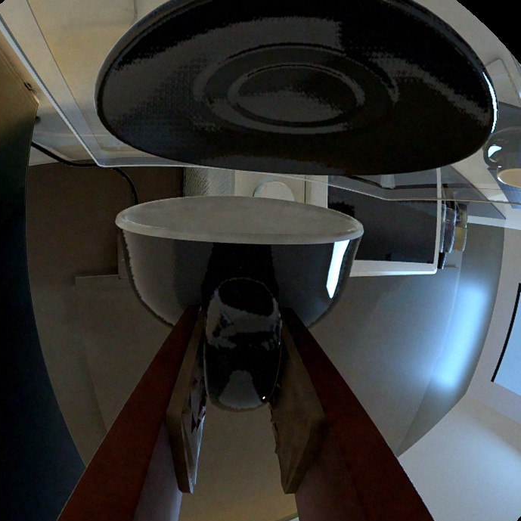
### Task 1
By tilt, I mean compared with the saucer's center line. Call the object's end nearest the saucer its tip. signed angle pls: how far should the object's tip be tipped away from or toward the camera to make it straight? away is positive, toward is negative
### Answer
+12°

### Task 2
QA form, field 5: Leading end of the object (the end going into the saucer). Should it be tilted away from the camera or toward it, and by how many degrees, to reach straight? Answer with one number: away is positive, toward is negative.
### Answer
12°

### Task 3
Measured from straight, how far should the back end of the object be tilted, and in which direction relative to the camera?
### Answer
12°, toward the camera

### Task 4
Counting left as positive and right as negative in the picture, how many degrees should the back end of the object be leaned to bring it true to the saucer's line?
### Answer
-2°

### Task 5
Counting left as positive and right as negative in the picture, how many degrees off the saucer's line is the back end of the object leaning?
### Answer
2°

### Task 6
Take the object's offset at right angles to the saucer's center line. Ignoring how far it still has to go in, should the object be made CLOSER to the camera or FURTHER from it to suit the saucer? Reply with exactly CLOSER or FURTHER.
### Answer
CLOSER

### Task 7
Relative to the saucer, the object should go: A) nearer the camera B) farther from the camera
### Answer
A

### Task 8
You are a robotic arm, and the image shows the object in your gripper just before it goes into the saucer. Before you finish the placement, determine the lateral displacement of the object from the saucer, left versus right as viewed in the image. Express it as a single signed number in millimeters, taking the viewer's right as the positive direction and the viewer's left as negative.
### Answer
-23.9 mm

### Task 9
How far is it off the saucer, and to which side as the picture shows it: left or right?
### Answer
23.9 mm to the left
